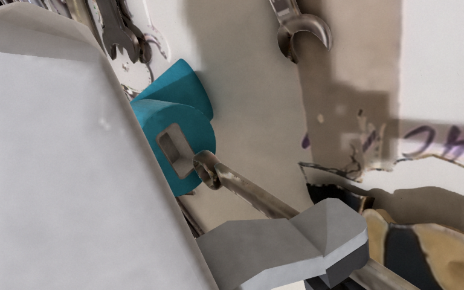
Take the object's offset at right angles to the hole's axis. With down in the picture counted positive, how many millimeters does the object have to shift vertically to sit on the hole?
-2.2 mm
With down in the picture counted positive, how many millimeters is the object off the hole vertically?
2.2 mm
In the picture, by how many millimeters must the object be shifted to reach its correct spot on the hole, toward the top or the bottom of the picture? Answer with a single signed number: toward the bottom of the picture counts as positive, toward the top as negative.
-2.2 mm
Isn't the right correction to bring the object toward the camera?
Yes
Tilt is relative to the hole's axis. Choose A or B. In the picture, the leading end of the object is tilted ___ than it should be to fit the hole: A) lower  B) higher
B
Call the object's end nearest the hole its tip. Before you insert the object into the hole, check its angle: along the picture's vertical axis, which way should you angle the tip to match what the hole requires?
Down
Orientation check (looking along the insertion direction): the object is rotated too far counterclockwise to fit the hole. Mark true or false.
False
